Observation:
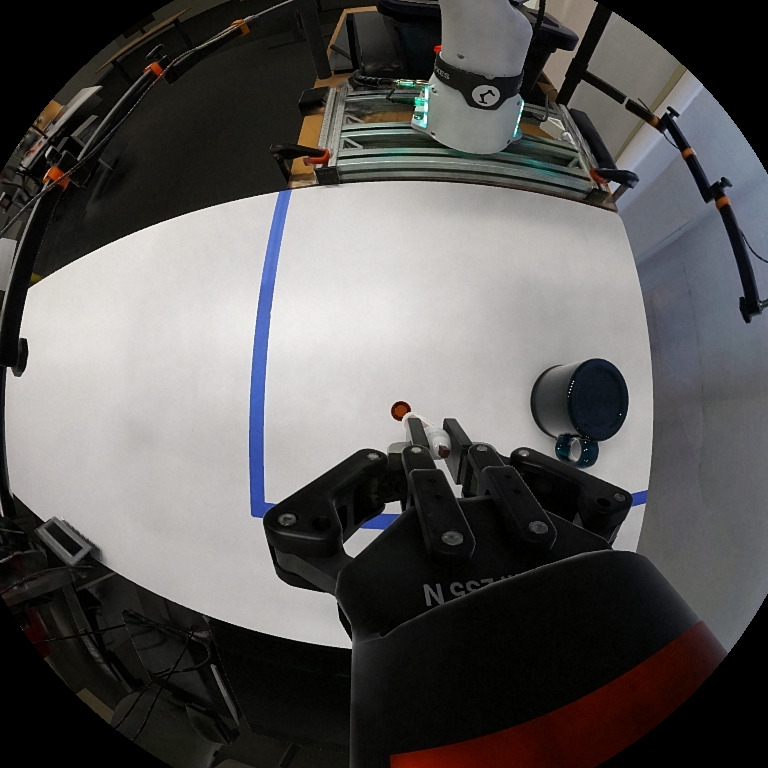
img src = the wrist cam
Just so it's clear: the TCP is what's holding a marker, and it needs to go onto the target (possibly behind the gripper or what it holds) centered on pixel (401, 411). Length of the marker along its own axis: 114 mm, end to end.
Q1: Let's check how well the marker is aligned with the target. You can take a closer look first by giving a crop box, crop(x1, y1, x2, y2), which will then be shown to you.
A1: crop(360, 380, 460, 480)
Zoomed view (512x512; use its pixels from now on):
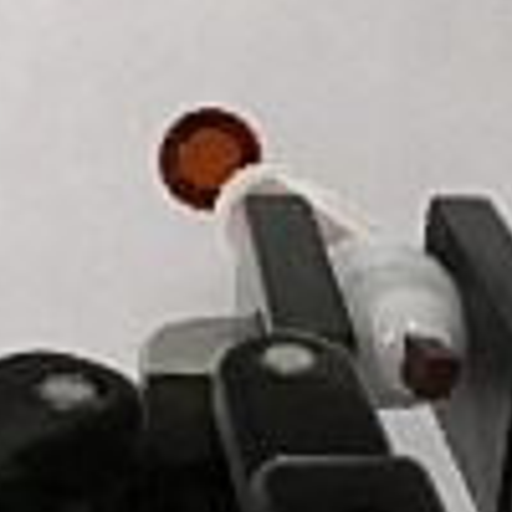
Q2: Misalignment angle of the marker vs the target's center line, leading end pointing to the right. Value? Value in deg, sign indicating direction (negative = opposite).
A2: -6
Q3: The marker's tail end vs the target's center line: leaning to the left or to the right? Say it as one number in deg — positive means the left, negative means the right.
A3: -6
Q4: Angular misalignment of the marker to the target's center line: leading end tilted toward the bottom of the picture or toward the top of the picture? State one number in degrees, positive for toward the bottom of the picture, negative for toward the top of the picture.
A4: -5
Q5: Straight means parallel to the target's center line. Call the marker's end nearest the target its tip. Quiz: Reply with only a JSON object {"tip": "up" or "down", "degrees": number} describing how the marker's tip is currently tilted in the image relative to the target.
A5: {"tip": "up", "degrees": 5}
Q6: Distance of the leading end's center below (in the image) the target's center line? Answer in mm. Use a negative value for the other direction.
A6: 9.1
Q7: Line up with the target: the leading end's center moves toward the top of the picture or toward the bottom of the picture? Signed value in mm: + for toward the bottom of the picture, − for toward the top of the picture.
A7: -9.1
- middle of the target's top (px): (210, 160)
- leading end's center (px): (267, 217)
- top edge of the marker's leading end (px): (268, 163)
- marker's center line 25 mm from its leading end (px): (291, 239)
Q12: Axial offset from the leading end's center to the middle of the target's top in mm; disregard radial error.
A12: Can't tell exactly from nearly end-on: about 0 to 25 mm. A side view would settle it.
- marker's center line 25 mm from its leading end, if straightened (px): (273, 226)
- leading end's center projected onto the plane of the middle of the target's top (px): (264, 213)
